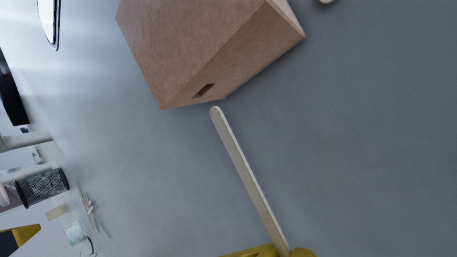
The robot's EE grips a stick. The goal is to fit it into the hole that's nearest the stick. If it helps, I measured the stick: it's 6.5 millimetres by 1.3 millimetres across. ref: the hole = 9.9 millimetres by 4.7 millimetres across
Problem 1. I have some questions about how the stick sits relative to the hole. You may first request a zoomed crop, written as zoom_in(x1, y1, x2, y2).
zoom_in(150, 60, 290, 200)
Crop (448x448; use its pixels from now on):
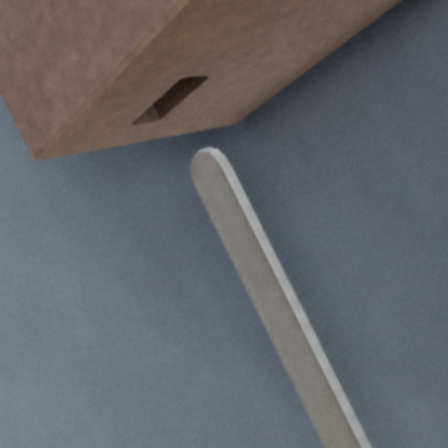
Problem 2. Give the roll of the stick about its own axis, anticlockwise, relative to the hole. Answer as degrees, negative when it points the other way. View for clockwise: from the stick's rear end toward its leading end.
17
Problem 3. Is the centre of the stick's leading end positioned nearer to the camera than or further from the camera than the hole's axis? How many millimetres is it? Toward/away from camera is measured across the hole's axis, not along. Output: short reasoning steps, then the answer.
Leading end at x=199, y=151, hole at x=169, y=101
Gap along the axis ≈ 7.3 mm
Pushed straight in, it lands at x=168, y=89
Its miss has a component of 10.9 px nearer to the camera
Scale that way ≈ 3.05 px/mm
Offset = 10.9 / 3.05 = 3.6 mm
So: nearer, 3.6 mm
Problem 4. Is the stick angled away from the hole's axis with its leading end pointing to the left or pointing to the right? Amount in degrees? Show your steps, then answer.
Leading end at x=199, y=151
20 mm back along its center line: x=285, y=324
If it were straight, that would be at x=288, y=324
The difference has a component of 2.4 px to the left
At about 9.78 px/mm, that's 2.4 / 9.78 = 0.2 mm
Its rear end leans asin(0.2 / 20) = 1° that way, so its leading end points to the right
So: right, 1 degree
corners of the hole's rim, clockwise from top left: x=129, y=125, x=182, y=77, x=211, y=75, x=158, y=121
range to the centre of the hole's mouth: 6.0 cm
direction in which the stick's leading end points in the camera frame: [-0.45, -0.89, 0.02]
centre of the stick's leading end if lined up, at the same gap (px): x=198, y=158
